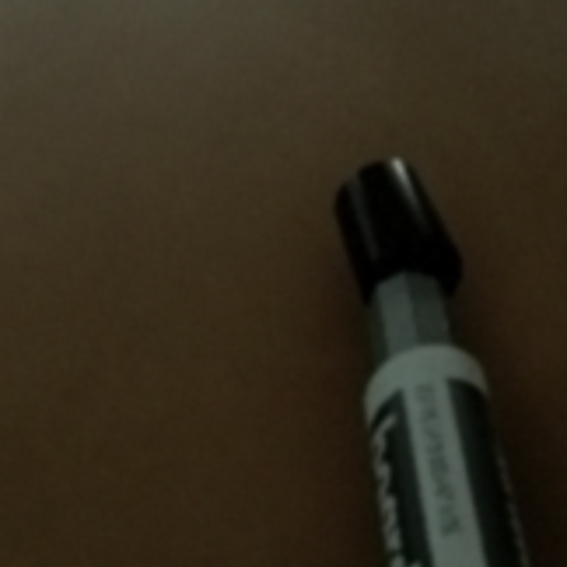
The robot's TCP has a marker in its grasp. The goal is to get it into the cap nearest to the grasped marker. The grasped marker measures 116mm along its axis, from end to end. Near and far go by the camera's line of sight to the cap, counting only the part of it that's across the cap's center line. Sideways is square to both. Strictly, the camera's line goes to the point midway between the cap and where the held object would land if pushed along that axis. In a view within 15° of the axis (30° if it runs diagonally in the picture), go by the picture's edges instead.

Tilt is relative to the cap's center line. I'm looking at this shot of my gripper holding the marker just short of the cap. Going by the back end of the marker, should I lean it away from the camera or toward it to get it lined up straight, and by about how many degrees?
Away from the camera, 9°

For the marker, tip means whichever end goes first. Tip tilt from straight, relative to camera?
9° away from the camera.

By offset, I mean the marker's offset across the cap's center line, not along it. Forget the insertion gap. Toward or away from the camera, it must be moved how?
Toward the camera

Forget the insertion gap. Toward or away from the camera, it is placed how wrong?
Too far away from the camera
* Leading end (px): (407, 306)
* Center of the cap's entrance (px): (412, 282)
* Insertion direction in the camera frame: [-0.17, -0.72, 0.67]
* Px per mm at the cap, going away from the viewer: 4.6
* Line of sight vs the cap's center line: 40°
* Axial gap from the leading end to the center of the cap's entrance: 0.004 m
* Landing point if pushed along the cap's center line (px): (402, 292)
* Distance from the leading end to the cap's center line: 0.002 m
